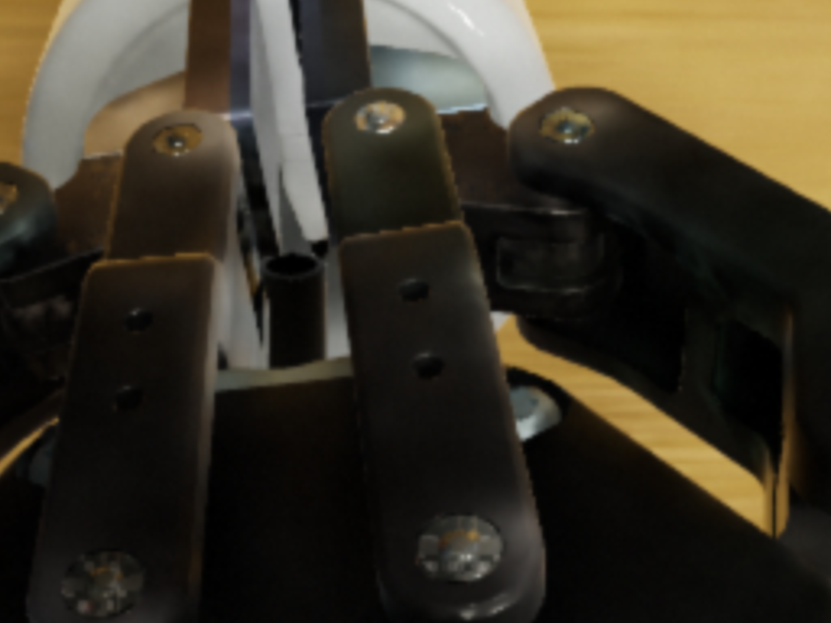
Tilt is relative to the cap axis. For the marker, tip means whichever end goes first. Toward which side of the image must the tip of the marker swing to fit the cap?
Left

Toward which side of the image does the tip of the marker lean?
Right

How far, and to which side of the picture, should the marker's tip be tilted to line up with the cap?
7° to the left

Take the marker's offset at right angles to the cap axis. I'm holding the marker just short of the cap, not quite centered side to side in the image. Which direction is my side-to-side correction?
Leftward.

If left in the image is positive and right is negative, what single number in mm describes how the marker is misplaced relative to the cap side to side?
-4.3 mm

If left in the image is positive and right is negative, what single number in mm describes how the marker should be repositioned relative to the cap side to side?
+4.3 mm

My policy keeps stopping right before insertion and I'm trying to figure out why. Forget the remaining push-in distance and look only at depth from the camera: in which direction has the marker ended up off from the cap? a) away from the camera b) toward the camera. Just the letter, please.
b

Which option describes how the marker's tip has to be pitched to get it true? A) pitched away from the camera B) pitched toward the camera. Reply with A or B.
B

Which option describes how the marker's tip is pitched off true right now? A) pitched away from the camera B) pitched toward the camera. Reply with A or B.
A

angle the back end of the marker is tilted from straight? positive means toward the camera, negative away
+5°
